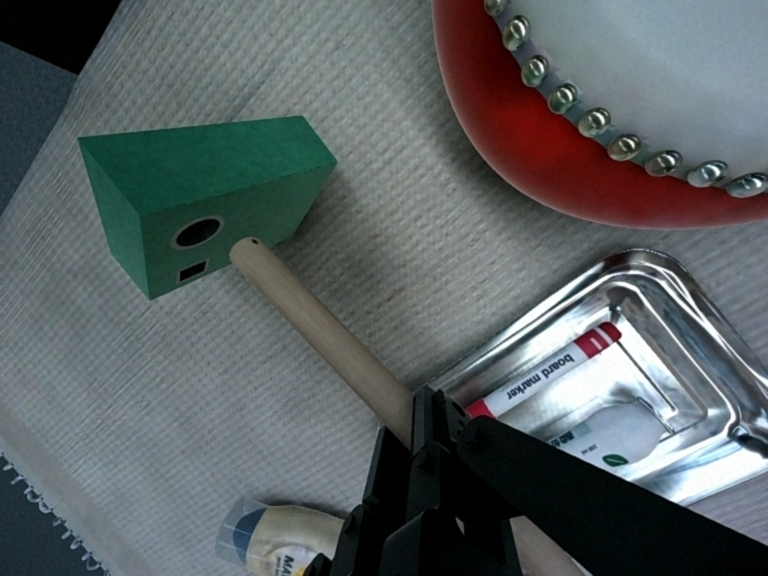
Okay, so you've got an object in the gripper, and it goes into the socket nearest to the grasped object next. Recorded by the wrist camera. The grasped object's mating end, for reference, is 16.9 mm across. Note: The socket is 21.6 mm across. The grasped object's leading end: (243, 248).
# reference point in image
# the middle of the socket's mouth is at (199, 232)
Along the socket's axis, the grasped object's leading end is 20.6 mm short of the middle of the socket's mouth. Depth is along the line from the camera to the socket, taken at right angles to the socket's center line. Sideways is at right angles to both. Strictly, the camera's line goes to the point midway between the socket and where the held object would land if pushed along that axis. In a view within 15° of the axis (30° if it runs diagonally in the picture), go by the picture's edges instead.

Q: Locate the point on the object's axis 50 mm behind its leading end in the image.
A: (313, 319)

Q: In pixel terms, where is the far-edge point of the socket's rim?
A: (205, 239)

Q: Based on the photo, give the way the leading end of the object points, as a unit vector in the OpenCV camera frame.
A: [-0.72, -0.68, 0.17]

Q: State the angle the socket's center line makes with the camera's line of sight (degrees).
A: 66°

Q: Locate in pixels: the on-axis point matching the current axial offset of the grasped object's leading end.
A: (225, 265)

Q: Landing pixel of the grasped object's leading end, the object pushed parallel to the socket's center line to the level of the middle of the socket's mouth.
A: (216, 214)

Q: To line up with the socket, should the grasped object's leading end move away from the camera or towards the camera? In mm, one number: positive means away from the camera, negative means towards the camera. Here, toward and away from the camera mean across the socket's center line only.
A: +7.9

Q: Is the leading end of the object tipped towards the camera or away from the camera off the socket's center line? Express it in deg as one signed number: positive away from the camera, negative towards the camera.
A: +15

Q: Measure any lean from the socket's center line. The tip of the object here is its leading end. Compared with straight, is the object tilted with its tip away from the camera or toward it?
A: It's tilted with its tip away from the camera.

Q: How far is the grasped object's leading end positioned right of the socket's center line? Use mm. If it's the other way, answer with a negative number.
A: +11.8

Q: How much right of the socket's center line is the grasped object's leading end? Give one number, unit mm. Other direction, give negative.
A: +11.8
